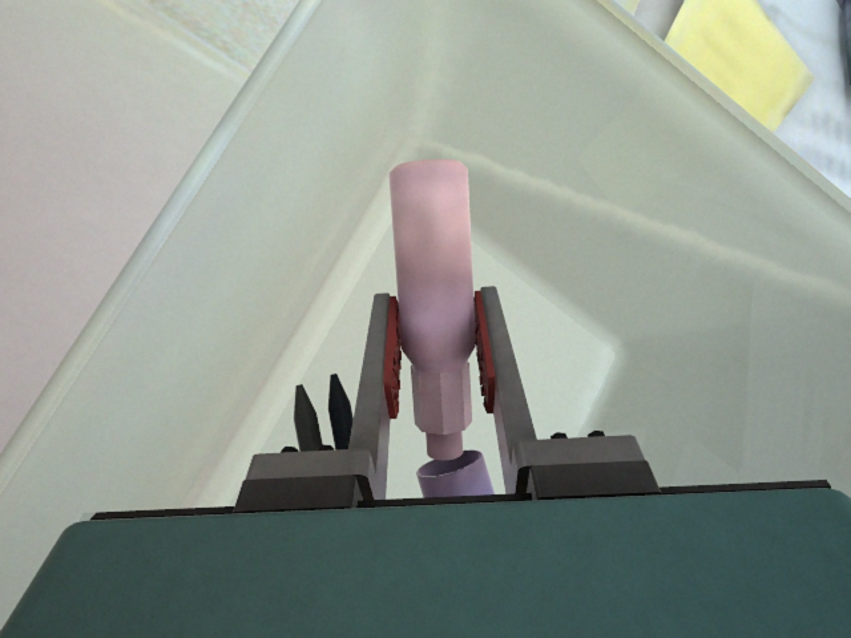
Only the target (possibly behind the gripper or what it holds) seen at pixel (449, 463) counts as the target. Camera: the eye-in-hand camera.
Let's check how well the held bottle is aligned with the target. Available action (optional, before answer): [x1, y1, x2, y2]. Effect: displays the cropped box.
[350, 310, 540, 500]
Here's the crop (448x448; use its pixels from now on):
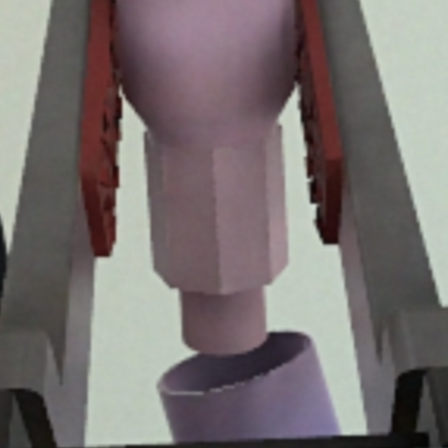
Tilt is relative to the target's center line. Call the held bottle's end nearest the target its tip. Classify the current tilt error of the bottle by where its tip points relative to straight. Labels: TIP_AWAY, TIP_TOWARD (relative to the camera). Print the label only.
TIP_AWAY
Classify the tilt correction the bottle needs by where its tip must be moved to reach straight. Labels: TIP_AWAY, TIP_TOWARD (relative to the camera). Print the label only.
TIP_TOWARD
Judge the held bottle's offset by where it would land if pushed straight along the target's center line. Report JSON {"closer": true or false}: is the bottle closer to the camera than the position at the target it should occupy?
{"closer": true}
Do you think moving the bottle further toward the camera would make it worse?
Yes
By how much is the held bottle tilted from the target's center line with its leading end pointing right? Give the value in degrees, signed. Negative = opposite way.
-12
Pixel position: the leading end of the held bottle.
(224, 335)
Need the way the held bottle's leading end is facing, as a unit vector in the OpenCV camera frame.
[0.06, 0.98, 0.17]
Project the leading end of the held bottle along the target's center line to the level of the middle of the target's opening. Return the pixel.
(235, 370)
